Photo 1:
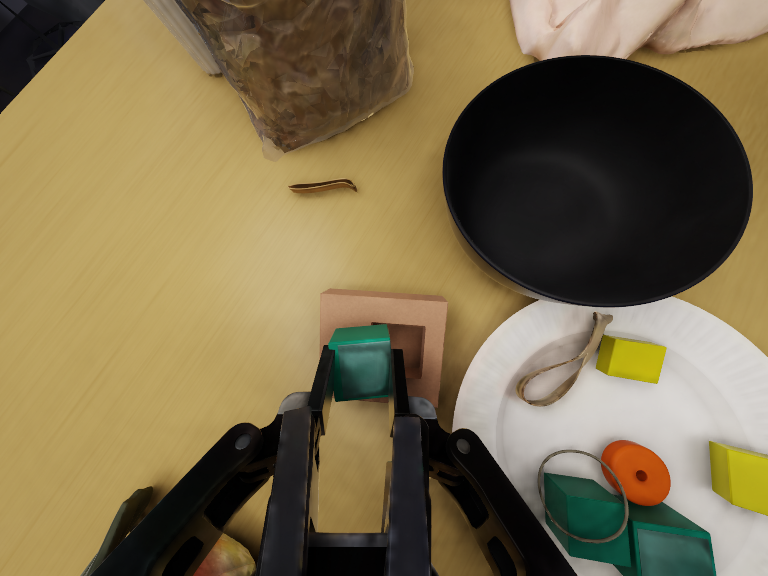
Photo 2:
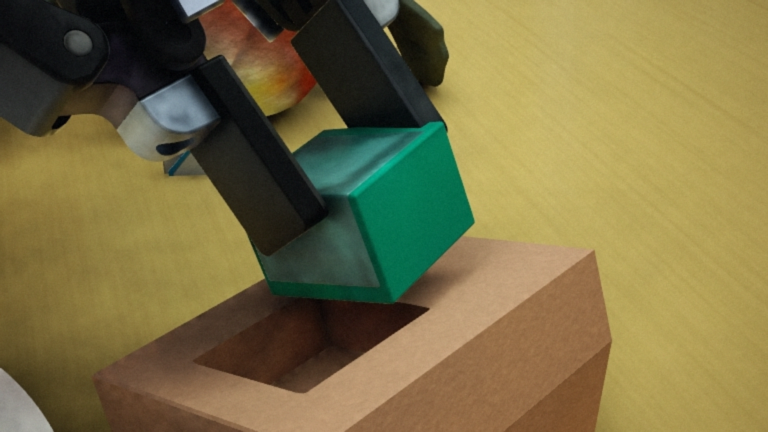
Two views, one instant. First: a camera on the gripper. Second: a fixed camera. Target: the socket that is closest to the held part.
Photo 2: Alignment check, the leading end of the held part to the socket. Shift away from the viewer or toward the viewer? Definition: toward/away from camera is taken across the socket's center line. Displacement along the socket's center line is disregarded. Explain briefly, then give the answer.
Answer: Photo 2: leading end at [374, 259], socket at [309, 335]
Photo 1: leading end at [363, 351], socket at [396, 350]
Let g be the gap along the axis, d the offset away from photo 2's camera, and s the offset to the right in photo 2
s ≈ 17.7 mm
In photo 2 it looks 11.7 mm out along the axis: 0.92 g + 0.39 d - 0.02 s = 11.7
In photo 1 it looks -21.2 mm across the axis (right is positive): -0.63 d - 0.78 s = -21.2
Solving: g = 8.1 mm, d = 11.7 mm
=> toward

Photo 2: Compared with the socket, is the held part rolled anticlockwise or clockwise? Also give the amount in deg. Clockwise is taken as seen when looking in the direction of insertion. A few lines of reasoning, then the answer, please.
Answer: Across its leading end, its midline runs from [329, 301] to [414, 222]
Matched to the socket, that would run from [322, 300] to [421, 222]
So it's rolled about 7° anticlockwise
=> 7 degrees anticlockwise

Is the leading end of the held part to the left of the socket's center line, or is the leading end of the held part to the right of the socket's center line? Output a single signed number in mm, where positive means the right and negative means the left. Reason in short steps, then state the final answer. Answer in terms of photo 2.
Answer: Leading end at [374, 259], socket at [309, 335]
Gap along the axis ≈ 8.0 mm
Pushed straight in, it lands at [382, 292]
Its miss has a component of 82.0 px to the right
Scale that way ≈ 4.62 px/mm
Offset = 82.0 / 4.62 = 17.7 mm
=> 17.7

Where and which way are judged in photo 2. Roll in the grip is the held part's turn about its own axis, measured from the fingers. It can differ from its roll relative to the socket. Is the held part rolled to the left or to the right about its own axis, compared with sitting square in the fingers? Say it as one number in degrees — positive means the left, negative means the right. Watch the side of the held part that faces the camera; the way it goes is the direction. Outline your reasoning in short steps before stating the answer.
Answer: Across its leading end, its midline runs from [329, 301] to [414, 222]
Square in the fingers, that would run from [321, 300] to [422, 222]
So it's rolled about 8° to the right
=> -8

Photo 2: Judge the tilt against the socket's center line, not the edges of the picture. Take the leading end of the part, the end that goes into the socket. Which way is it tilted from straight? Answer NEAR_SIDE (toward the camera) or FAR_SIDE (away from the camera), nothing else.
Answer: FAR_SIDE

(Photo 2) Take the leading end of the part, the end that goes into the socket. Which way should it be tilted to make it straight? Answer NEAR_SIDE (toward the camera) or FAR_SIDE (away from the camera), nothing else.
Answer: NEAR_SIDE

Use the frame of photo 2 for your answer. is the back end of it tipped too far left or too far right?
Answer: left

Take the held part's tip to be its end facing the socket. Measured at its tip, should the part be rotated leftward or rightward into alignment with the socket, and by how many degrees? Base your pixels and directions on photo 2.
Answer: Leftward, 5°
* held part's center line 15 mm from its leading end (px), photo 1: [362, 362]
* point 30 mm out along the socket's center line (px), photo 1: [395, 373]
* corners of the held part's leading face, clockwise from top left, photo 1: [335, 328], [387, 323], [391, 374], [340, 378]
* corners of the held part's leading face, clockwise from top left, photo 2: [271, 296], [358, 221], [477, 222], [393, 306]
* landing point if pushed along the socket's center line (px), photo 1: [365, 346]

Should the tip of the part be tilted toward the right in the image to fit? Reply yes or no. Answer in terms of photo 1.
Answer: yes

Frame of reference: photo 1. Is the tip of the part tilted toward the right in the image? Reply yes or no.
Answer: no
